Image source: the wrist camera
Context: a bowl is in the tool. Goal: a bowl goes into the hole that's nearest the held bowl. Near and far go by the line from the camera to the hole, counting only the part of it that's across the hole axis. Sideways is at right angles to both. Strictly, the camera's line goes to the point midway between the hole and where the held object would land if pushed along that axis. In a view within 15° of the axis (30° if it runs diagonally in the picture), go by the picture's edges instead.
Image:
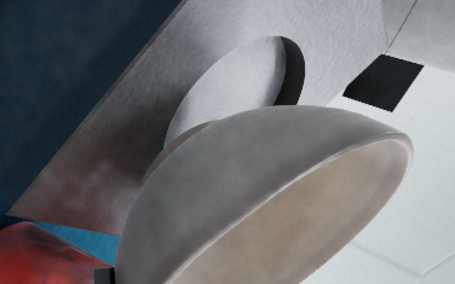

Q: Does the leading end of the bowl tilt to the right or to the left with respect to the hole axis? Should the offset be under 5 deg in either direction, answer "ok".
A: ok

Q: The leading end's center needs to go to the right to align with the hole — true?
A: yes

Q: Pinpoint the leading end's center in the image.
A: x=193, y=170

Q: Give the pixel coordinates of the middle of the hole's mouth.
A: x=236, y=120

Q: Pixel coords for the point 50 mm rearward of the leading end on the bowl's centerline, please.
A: x=268, y=262

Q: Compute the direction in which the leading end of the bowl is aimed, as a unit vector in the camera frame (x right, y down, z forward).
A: [-0.45, -0.66, 0.61]

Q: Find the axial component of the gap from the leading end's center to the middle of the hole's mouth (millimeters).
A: 10.0 mm

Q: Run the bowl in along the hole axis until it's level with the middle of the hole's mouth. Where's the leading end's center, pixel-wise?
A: x=182, y=156

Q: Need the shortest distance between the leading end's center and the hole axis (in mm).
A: 31.1 mm

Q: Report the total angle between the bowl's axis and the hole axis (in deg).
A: 0.7 deg
